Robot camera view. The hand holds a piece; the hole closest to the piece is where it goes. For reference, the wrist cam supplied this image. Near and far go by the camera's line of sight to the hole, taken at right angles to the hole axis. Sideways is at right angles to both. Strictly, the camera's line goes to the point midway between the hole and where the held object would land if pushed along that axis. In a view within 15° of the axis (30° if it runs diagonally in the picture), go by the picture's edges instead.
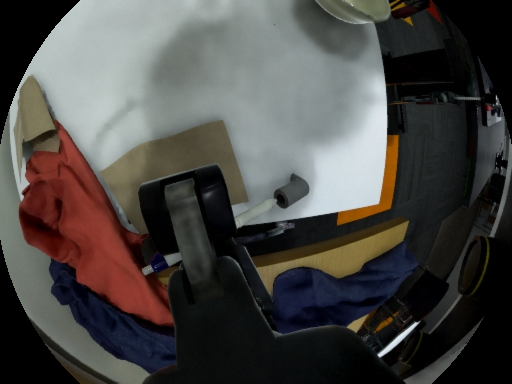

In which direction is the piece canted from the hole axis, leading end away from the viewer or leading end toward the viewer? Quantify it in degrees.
away, 4 degrees
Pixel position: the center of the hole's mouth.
[280, 199]
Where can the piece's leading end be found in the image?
[276, 200]
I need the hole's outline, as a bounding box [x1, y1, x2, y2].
[276, 194, 285, 204]
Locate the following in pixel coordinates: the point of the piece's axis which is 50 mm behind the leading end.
[238, 221]
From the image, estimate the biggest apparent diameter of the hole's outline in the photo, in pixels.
11 px
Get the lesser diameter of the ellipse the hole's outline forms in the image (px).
7 px
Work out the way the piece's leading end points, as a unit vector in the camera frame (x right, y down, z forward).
[0.74, -0.36, 0.57]
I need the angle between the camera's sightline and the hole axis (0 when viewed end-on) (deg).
53 degrees
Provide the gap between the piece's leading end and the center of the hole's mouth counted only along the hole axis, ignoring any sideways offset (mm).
4.3 mm
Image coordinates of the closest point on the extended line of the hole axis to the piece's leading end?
[277, 200]
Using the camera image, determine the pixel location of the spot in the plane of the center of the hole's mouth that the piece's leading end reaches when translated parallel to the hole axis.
[279, 198]
